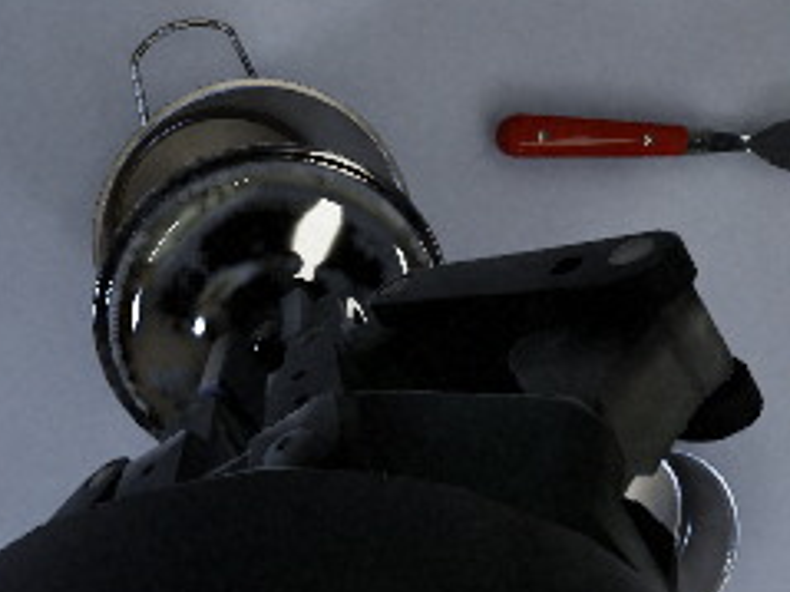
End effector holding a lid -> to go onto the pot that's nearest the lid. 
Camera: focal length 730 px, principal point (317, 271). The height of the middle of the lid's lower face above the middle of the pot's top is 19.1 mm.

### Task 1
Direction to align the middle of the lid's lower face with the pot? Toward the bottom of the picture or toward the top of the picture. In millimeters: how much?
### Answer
Up, 18 mm
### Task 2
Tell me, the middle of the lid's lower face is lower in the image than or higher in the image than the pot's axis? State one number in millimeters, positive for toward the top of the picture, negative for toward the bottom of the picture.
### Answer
-18
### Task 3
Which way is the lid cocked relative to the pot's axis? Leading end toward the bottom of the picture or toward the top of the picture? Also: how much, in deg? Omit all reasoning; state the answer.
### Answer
Up, 11 degrees
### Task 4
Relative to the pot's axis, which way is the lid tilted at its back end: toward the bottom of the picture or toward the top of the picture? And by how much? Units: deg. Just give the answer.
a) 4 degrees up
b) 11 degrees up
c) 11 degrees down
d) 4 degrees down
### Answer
c
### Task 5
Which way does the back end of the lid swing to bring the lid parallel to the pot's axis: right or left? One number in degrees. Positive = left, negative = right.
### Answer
-8
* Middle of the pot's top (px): (263, 246)
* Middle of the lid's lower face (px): (276, 321)
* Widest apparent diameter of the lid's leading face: 358 px
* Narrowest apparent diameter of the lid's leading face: 329 px
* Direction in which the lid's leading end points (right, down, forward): [-0.12, -0.32, 0.94]
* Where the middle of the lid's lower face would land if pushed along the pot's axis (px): (262, 308)
